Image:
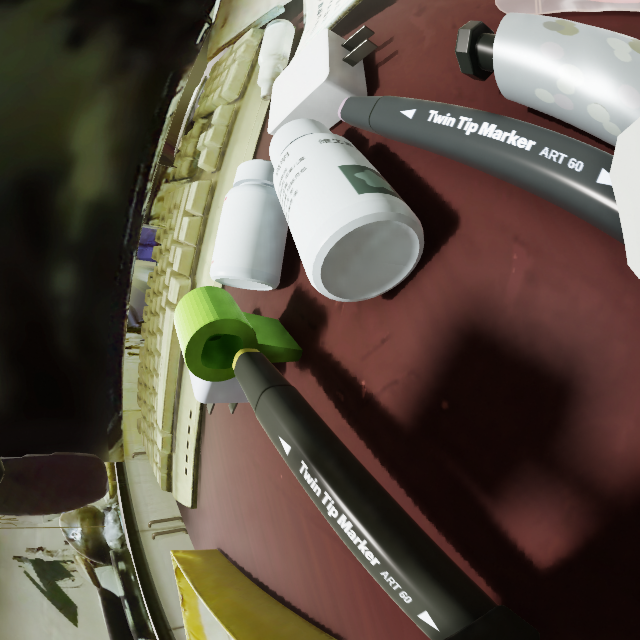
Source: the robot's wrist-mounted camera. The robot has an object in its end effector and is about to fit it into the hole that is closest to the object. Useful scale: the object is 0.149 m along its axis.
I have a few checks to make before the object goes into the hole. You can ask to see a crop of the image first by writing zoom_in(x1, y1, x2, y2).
zoom_in(170, 320, 340, 490)
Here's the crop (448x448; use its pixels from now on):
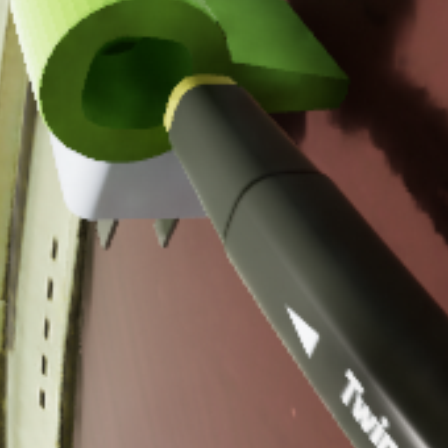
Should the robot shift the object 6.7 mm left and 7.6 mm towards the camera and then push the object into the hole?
No. Swing the object's rear end 4 degrees left, pivoting on its leading end. Then make that move, and slide it straight in.
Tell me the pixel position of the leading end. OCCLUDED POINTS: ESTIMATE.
[199, 104]
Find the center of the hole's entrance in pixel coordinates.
[137, 84]
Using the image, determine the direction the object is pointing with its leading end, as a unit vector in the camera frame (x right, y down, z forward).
[-0.55, -0.47, 0.69]
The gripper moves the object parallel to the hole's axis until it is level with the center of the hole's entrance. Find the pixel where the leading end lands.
[196, 99]
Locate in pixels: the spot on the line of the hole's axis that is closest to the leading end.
[139, 89]
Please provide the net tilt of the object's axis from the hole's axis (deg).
4 degrees
